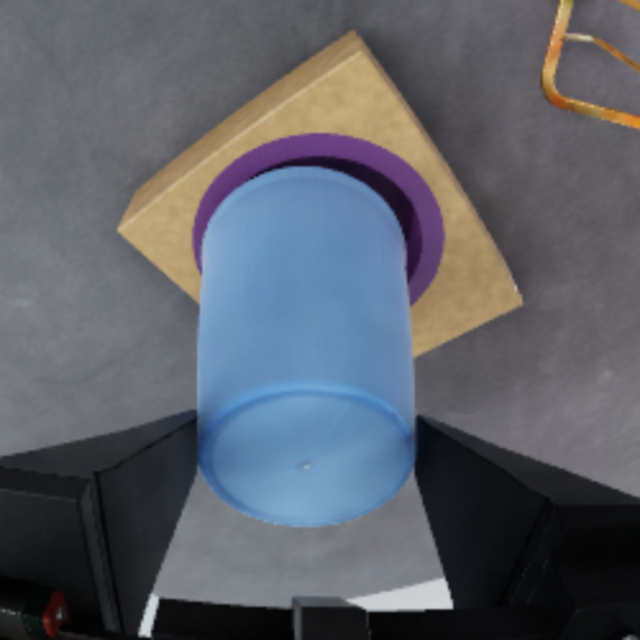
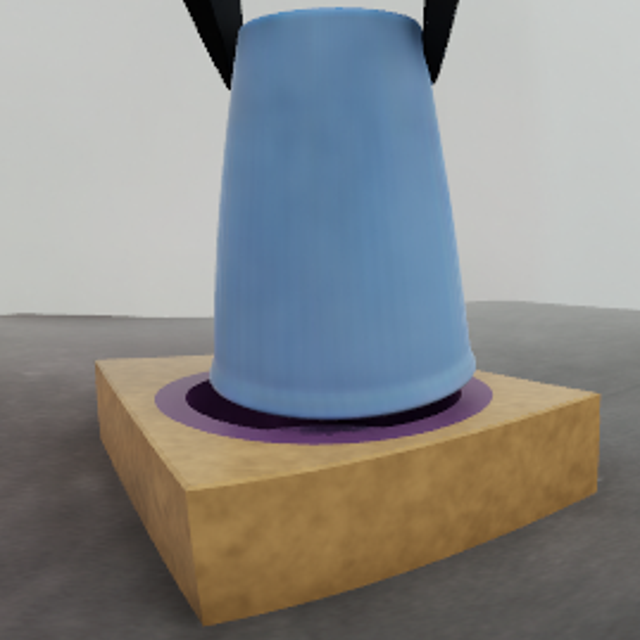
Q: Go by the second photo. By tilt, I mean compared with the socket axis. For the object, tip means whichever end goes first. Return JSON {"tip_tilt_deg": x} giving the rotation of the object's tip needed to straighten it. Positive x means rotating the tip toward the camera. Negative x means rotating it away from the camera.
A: {"tip_tilt_deg": 7.9}
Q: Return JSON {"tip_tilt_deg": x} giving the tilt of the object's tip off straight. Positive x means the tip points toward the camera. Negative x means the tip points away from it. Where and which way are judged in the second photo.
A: {"tip_tilt_deg": -7.9}
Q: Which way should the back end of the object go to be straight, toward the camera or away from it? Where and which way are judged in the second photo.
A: Away from the camera, by 7.9°.
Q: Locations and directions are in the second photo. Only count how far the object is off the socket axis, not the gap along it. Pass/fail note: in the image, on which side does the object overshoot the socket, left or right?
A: Right
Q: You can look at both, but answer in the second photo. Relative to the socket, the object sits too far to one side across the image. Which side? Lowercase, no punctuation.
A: right
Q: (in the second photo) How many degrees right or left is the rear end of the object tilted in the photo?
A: 1.6° left.
